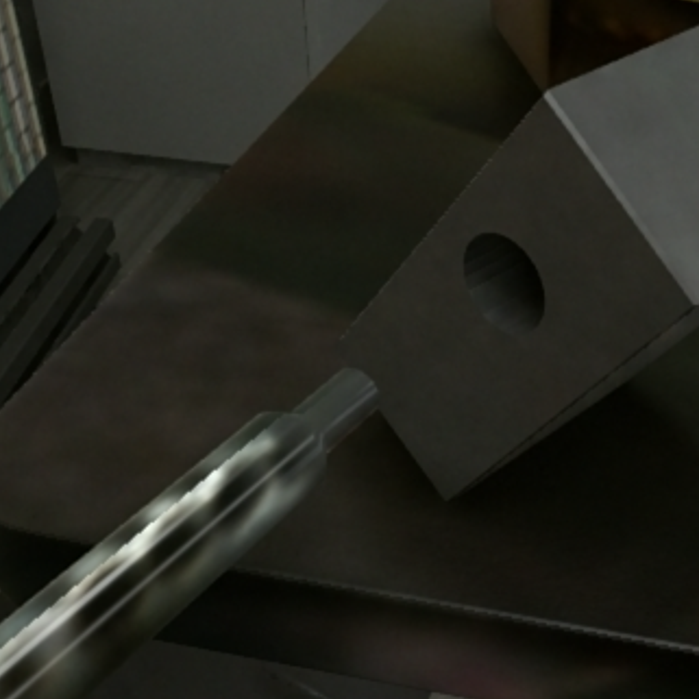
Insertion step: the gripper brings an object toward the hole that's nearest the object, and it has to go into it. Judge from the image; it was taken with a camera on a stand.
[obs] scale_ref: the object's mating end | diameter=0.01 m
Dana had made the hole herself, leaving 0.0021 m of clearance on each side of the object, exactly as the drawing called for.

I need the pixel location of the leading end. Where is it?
(358, 390)
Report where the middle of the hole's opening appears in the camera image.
(503, 284)
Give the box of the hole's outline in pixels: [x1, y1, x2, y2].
[463, 232, 545, 334]
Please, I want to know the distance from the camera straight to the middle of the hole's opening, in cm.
17.0 cm
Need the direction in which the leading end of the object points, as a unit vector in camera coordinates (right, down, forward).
[0.47, -0.55, 0.69]
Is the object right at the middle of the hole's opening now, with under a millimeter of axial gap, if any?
No
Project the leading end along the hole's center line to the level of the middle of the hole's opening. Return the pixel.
(519, 298)
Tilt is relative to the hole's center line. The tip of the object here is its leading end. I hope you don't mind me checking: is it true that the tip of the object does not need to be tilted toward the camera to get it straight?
No
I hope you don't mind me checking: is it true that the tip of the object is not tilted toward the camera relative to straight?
Yes
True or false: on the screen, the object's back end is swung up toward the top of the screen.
False
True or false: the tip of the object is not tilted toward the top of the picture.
False
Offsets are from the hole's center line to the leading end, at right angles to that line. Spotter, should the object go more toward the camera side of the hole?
No
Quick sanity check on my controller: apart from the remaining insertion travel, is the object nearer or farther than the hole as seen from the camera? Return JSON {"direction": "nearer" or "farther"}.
{"direction": "nearer"}
